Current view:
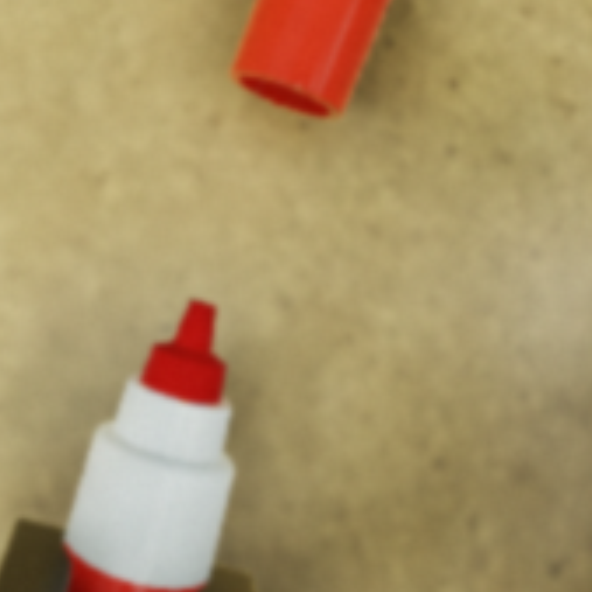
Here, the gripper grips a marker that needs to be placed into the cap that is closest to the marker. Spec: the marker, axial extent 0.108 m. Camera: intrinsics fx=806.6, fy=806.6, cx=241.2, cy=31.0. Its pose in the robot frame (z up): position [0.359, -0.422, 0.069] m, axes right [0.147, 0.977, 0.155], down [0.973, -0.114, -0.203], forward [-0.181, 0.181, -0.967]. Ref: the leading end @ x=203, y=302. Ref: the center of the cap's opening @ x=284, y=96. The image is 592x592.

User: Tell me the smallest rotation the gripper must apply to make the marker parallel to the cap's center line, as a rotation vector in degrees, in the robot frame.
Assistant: [0, 0, -7]

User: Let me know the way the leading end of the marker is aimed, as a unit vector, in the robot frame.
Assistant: [-0.92, 0.40, -0.01]

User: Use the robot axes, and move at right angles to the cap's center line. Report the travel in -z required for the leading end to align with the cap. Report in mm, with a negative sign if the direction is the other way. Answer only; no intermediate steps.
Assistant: 6.5

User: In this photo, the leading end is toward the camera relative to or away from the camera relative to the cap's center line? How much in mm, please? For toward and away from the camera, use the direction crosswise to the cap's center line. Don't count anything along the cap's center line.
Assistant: Can't tell exactly from this view: probably between 11.0 mm toward and 1.0 mm toward. I'd look again from closer, or from another side.

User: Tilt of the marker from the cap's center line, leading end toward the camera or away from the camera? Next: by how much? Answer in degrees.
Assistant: toward, 1 degree

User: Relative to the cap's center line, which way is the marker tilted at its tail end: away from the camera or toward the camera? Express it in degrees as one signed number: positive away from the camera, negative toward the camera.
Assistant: 1

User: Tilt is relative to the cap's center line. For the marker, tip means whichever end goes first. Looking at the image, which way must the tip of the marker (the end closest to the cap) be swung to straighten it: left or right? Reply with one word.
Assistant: right

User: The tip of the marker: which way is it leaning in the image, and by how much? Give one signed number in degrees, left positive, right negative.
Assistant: 7°
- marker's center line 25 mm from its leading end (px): x=143, y=531
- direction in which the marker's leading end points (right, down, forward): [0.26, -0.93, 0.25]
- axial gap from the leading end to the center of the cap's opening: 28.2 mm
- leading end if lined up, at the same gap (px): x=205, y=299
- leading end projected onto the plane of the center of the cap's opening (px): x=288, y=86
